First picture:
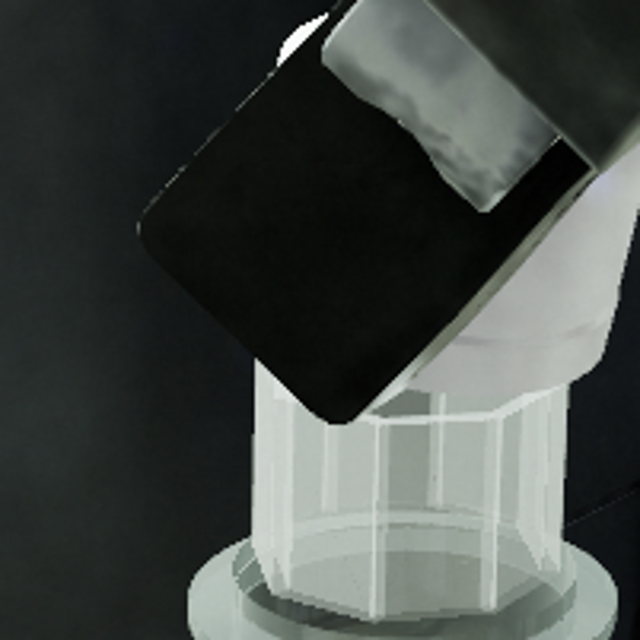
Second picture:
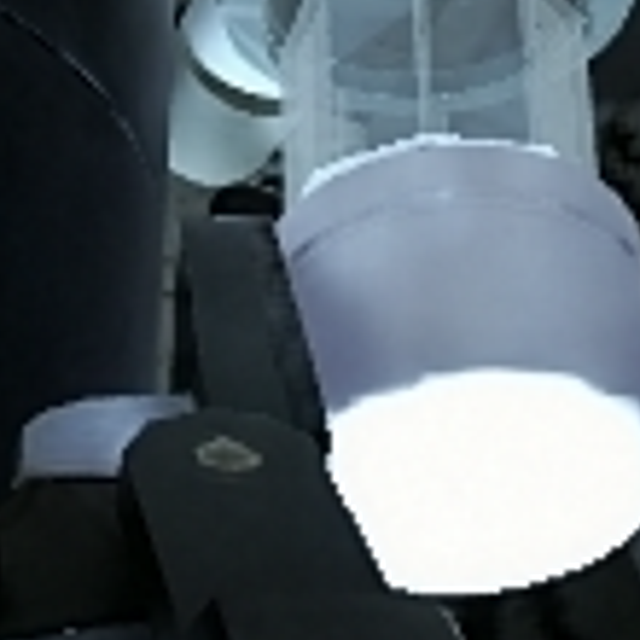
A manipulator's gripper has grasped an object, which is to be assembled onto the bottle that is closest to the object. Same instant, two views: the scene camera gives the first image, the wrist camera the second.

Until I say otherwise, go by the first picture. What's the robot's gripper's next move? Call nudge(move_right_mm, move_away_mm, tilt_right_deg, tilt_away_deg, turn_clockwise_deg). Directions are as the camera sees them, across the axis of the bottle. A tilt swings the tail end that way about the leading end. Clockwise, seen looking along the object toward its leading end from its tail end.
nudge(-0.3, 0.3, -11, 5, 0)
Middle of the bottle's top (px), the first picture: (412, 367)
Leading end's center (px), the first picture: (417, 305)
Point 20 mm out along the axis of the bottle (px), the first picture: (418, 128)
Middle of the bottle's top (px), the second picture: (440, 216)
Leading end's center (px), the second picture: (446, 275)
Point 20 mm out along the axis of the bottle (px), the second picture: (454, 454)
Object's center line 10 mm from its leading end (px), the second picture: (459, 380)
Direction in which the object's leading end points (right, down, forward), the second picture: [0.01, -0.78, 0.63]
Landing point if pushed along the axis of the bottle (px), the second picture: (442, 213)
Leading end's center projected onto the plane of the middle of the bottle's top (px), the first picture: (416, 369)
